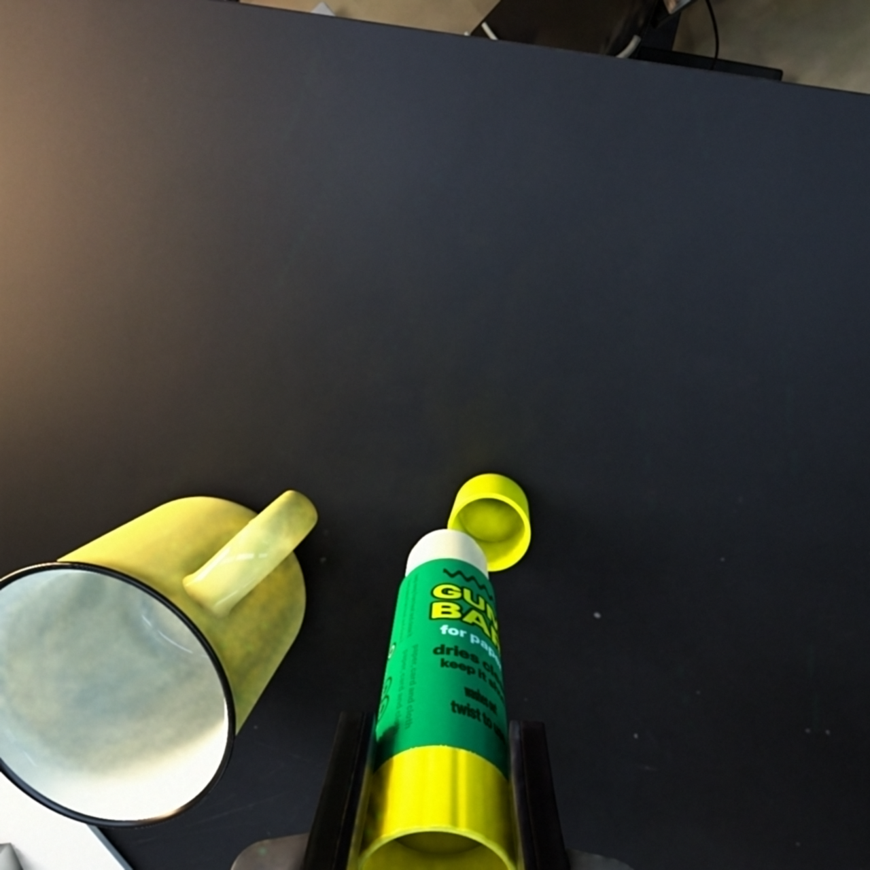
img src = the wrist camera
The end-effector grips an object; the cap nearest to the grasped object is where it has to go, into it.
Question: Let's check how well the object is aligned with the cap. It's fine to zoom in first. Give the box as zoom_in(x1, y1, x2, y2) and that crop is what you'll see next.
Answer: zoom_in(290, 420, 690, 820)
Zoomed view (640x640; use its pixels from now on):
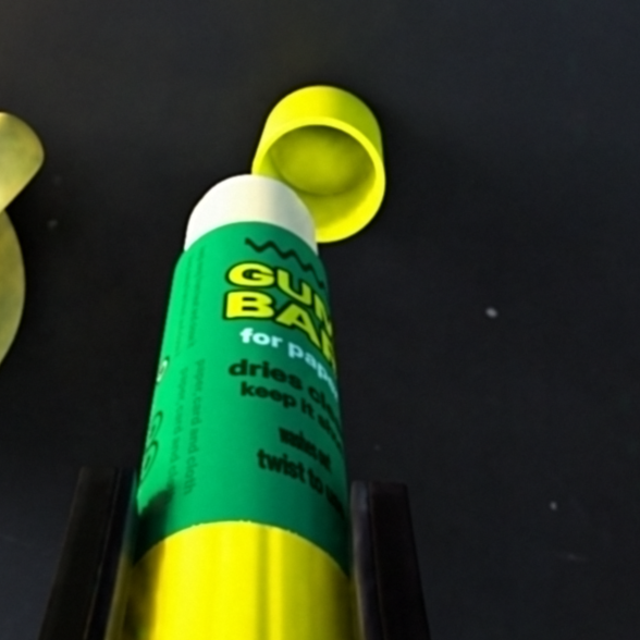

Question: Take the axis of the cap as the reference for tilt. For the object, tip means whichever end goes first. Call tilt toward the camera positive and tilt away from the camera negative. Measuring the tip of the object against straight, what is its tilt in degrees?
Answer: +5°

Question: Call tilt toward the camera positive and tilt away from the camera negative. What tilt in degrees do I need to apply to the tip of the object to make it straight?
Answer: -5°

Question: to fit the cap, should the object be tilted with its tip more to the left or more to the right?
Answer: right

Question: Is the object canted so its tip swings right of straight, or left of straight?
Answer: Left

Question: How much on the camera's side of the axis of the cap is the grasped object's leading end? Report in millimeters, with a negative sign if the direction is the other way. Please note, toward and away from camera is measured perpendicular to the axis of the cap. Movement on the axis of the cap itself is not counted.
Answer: -5.9

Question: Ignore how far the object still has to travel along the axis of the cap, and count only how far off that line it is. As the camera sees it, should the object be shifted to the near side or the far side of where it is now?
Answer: the near side

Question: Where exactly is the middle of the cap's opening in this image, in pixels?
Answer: (317, 180)

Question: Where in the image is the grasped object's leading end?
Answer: (252, 225)

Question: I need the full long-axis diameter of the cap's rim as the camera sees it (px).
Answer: 120 px

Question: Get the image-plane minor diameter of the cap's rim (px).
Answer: 110 px

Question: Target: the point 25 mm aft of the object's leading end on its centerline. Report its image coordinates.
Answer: (249, 292)

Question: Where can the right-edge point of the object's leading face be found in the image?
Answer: (308, 234)

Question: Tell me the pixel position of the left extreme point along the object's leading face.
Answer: (195, 216)

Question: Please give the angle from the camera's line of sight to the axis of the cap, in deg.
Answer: 21°

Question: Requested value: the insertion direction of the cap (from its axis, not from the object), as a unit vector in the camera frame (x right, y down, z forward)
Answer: [0.13, -0.21, 0.97]

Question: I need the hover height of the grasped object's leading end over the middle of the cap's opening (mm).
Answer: 18.4 mm

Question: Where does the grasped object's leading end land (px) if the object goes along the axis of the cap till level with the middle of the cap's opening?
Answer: (260, 193)

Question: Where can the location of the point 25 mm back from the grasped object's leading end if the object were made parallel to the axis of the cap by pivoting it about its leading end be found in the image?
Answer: (237, 278)

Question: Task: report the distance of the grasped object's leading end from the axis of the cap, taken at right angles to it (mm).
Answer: 13.7 mm
